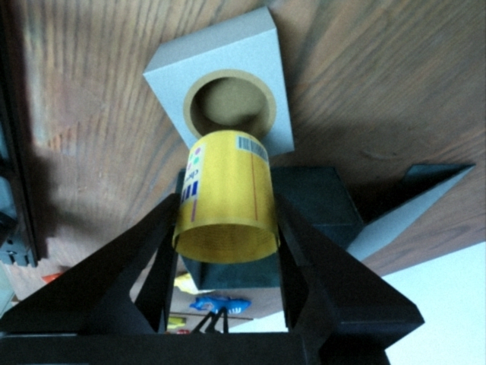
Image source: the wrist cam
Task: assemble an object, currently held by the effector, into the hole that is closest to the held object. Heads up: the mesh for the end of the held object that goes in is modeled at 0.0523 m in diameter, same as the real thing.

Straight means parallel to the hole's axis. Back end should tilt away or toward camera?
toward
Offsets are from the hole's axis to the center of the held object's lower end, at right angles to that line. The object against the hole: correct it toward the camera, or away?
toward the camera
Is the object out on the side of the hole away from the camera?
Yes
